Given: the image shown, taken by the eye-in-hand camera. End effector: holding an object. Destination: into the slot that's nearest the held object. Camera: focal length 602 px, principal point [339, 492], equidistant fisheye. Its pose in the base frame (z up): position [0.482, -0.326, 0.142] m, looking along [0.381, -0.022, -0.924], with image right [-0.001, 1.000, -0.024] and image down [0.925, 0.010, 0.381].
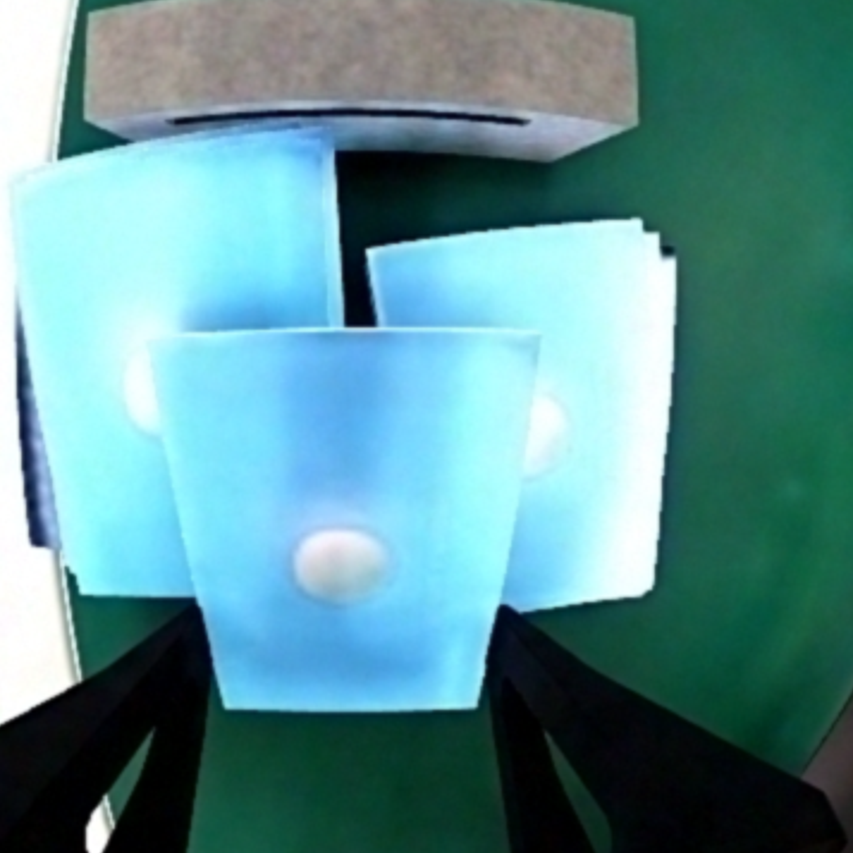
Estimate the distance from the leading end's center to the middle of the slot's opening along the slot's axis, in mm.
35 mm

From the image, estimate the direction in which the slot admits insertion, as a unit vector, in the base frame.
[-1.00, 0.00, 0.00]

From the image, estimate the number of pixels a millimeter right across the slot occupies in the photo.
6.1

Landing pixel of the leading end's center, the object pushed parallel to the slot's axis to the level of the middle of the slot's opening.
[342, 83]

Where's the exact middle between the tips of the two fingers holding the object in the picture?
[348, 631]

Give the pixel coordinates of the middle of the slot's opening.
[347, 112]

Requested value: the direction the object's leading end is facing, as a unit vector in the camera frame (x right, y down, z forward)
[-0.02, -0.84, -0.55]

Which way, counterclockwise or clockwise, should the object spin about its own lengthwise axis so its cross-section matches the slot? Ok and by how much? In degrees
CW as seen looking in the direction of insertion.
0°

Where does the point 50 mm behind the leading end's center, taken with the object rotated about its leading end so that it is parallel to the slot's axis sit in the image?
[341, 626]

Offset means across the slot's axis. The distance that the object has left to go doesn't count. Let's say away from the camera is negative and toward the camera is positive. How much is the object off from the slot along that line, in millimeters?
+18 mm

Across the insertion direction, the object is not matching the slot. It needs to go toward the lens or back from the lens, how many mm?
Back from the lens, 18 mm.

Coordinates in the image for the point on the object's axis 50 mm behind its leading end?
[348, 593]

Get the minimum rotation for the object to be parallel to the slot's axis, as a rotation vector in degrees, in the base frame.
[0, -11, -1]

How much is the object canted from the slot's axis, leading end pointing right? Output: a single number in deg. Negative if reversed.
-1

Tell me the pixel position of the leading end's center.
[342, 328]

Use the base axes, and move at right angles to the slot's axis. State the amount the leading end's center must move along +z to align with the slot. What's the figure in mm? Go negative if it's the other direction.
-18

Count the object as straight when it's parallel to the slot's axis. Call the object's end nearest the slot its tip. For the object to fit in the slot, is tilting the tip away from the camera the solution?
Yes
